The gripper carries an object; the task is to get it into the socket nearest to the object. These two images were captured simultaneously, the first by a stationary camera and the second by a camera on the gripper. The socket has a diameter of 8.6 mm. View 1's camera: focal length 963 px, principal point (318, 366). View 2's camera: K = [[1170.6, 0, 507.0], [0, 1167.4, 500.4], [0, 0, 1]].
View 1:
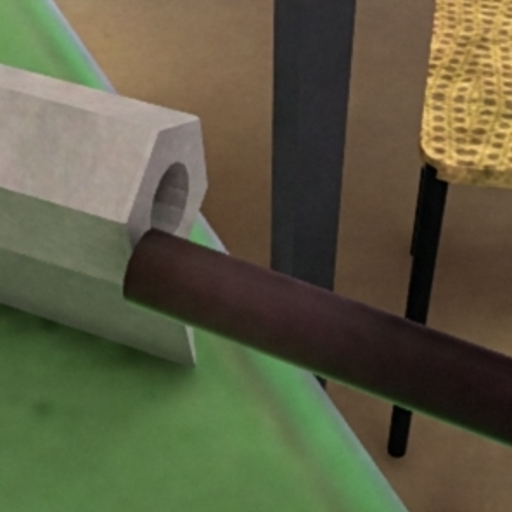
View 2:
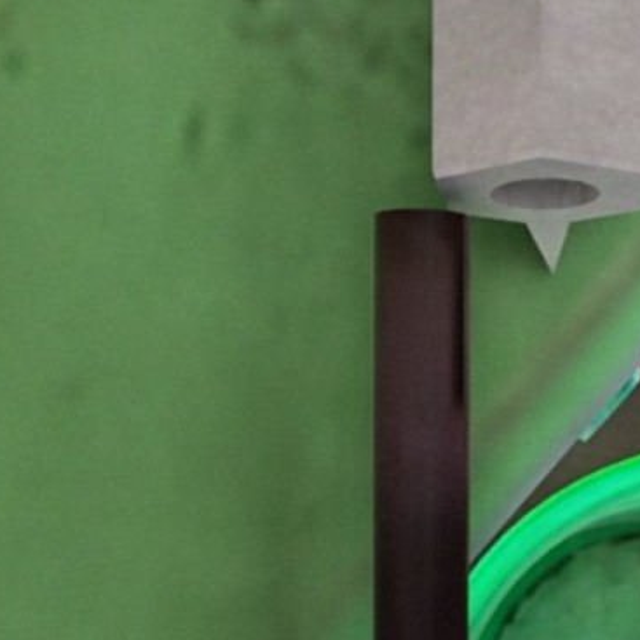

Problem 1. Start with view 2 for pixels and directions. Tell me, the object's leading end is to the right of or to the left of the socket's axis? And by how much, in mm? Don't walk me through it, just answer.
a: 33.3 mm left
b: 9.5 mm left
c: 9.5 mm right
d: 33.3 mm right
b
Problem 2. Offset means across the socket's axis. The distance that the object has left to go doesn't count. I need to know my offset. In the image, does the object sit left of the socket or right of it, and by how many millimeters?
Left of it, 9.5 mm
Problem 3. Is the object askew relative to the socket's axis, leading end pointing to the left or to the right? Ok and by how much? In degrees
0°
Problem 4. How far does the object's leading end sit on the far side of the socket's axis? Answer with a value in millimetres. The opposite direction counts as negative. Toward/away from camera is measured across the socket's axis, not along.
-0.4
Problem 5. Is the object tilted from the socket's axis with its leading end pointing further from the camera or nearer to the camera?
Nearer
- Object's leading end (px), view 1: (142, 265)
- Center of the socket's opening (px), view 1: (170, 203)
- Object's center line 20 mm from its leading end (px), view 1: (339, 338)
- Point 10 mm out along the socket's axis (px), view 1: (261, 229)
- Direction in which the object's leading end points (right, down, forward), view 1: [-0.93, -0.35, 0.15]
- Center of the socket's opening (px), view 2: (545, 194)
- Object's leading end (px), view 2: (421, 217)
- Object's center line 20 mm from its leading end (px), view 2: (420, 476)
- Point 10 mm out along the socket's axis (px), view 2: (545, 323)
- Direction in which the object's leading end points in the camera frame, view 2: [0.01, -1.00, -0.06]
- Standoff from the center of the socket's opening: 1.9 mm
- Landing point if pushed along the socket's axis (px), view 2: (421, 192)
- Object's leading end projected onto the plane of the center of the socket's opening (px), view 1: (124, 260)
